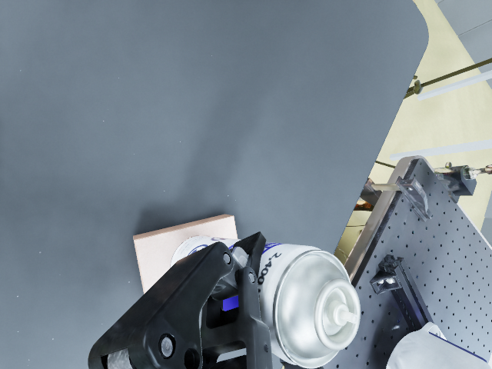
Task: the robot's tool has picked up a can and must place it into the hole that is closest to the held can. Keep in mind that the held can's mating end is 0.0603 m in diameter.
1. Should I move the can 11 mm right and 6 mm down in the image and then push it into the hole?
No. Swing the can's back end 7° left and 5° down in the image, pivoting on its leading end. Then make that move, and slide it straight in.
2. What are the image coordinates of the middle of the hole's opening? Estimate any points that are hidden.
(199, 262)
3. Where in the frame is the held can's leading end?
(197, 264)
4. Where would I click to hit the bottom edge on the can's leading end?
(198, 293)
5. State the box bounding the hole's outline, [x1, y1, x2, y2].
[171, 234, 225, 291]
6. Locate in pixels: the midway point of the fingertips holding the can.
(276, 271)
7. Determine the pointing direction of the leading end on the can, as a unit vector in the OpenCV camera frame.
[-0.53, 0.13, 0.84]
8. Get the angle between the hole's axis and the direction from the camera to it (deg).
21
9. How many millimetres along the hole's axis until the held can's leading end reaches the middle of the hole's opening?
Unclear at this size: probably 8 to 41 mm. A closer look would settle it.
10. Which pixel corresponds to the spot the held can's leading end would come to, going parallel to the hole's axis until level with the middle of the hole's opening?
(190, 258)
